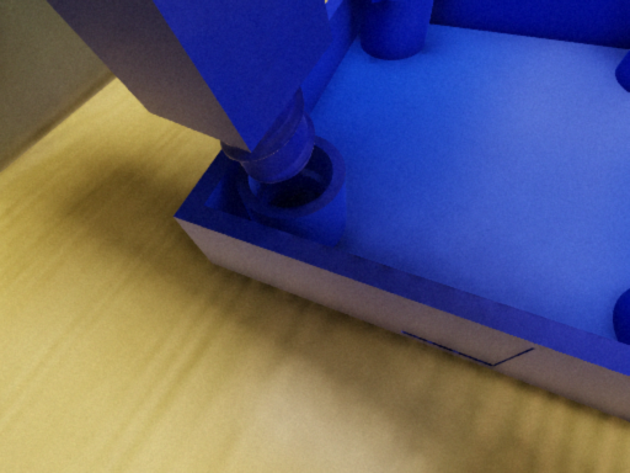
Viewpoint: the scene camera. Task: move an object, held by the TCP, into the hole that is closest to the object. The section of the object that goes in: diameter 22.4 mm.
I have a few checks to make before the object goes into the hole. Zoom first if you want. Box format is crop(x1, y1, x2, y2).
crop(60, 0, 420, 360)
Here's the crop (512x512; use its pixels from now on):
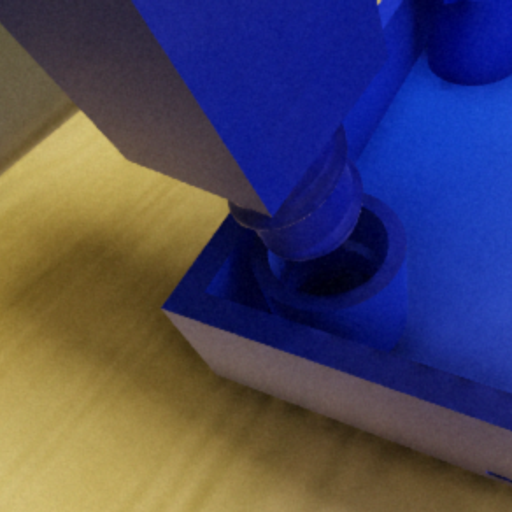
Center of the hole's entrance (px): [327, 245]
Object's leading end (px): [310, 218]
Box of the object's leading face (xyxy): [262, 176, 361, 264]
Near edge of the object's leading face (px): [321, 260]
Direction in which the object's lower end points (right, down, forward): [0.24, 0.40, 0.88]
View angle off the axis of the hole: 41°
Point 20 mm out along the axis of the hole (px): [309, 165]
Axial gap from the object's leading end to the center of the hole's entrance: 6.1 mm
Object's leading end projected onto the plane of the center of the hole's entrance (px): [316, 239]
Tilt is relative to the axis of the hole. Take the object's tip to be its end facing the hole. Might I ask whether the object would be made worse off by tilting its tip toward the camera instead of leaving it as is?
No
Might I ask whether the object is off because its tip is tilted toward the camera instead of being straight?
No
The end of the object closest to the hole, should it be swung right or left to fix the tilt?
It should be swung left.
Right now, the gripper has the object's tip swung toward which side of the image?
Right
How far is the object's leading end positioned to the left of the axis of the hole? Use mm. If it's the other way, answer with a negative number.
2.0
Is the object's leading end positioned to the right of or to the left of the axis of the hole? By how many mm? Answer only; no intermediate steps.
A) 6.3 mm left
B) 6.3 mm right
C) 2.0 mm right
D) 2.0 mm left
D
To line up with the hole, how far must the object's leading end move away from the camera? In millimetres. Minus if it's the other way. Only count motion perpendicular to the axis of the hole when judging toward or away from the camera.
-2.1
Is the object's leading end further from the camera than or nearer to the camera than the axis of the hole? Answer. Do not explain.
Further
